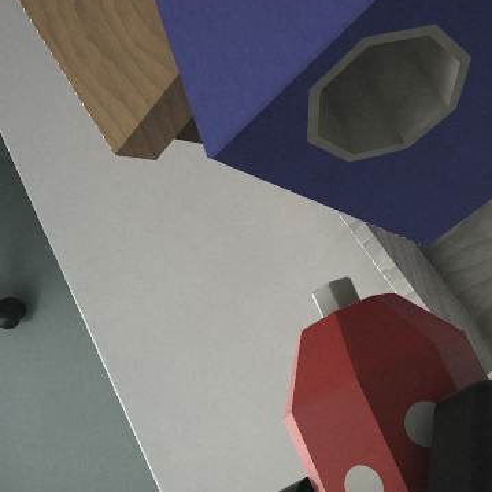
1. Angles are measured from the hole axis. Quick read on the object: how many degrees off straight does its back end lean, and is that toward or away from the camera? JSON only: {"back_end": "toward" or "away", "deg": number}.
{"back_end": "away", "deg": 15.6}
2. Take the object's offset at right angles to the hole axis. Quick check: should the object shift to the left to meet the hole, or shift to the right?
It should shift to the right.
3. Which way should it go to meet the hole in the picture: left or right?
Right
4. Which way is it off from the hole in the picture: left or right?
Left
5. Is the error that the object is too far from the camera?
No
